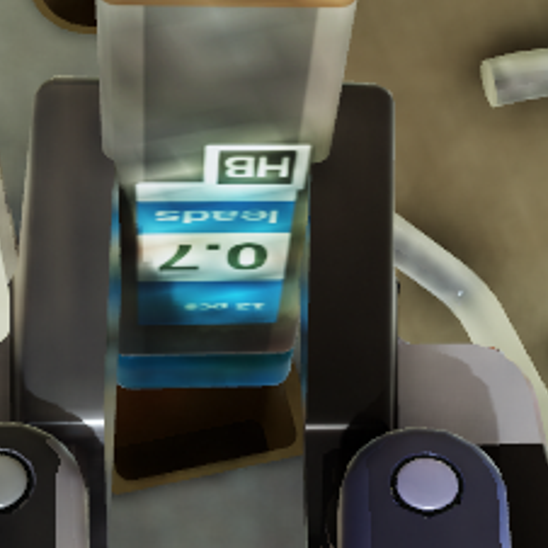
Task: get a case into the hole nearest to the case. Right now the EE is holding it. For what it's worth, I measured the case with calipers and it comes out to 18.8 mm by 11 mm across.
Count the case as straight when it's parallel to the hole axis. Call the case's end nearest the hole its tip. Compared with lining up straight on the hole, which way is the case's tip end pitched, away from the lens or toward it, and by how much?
Away from the lens, 2°

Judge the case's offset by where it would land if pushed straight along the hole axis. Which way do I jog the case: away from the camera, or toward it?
away

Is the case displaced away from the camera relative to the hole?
No

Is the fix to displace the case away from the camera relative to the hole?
Yes

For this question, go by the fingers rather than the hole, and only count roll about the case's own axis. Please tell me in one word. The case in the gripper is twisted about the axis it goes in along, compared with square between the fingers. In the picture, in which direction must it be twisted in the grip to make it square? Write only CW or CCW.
CW

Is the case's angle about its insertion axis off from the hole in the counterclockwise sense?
No.

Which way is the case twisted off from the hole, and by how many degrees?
Clockwise, 11°
